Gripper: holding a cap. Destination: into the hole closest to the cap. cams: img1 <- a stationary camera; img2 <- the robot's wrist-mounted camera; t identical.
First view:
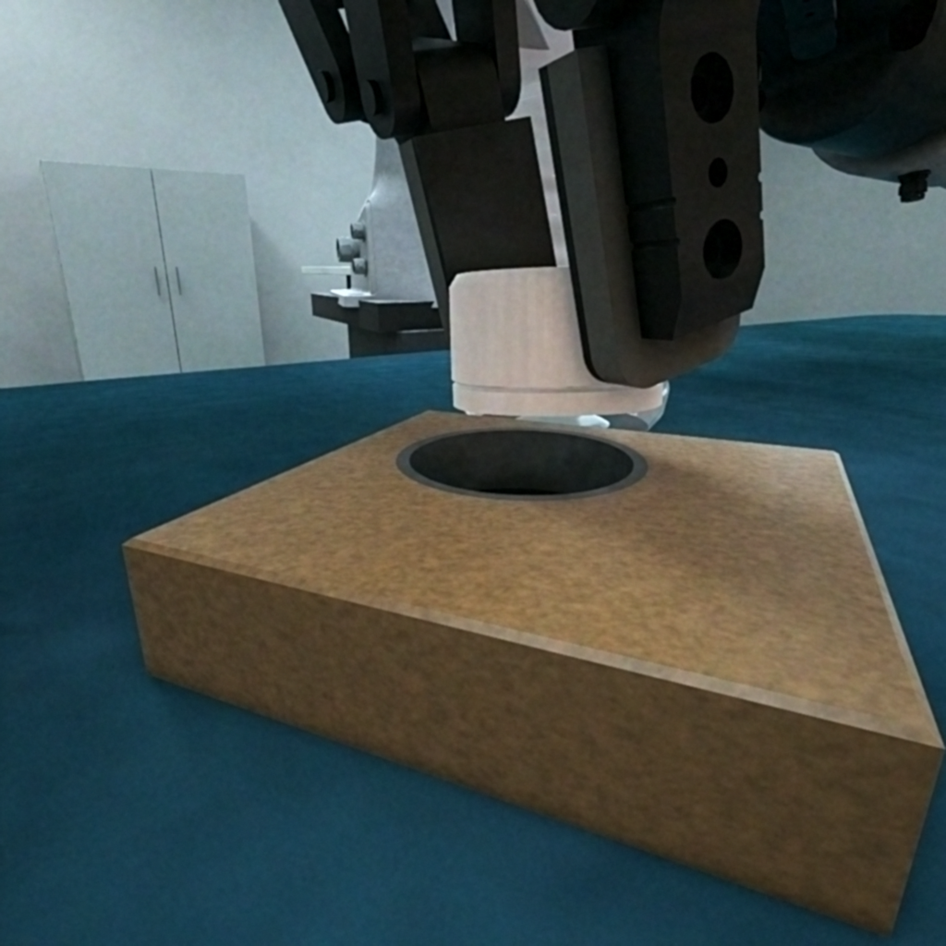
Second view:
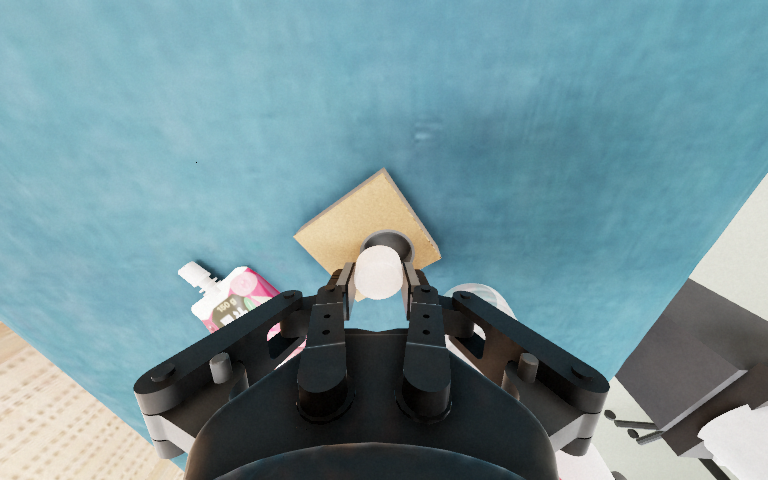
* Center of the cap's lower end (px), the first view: (555, 405)
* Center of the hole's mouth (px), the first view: (520, 457)
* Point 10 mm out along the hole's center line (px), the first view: (521, 399)
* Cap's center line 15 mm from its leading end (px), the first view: (556, 308)
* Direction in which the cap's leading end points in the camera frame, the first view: [0.03, 0.97, 0.26]
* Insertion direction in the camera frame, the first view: [0.00, 0.95, 0.32]
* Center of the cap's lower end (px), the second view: (378, 264)
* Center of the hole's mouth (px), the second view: (387, 253)
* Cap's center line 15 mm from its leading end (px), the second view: (378, 276)
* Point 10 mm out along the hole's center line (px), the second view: (386, 261)
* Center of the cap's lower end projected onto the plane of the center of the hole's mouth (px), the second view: (379, 256)
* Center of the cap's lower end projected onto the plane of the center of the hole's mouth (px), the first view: (553, 464)

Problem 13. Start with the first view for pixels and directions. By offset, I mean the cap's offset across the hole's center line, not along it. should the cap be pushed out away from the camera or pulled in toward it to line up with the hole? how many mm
pushed out away from the camera, 3.2 mm

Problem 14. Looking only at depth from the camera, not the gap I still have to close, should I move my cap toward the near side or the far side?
Toward the far side.

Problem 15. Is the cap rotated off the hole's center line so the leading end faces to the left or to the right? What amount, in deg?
1.9 degrees right

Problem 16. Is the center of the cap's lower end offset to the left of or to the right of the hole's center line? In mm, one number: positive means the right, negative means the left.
5.6

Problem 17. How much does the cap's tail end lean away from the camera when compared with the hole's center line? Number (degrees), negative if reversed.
3.1

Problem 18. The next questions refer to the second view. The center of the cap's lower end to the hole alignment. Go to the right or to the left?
Right

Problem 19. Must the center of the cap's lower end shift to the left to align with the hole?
No
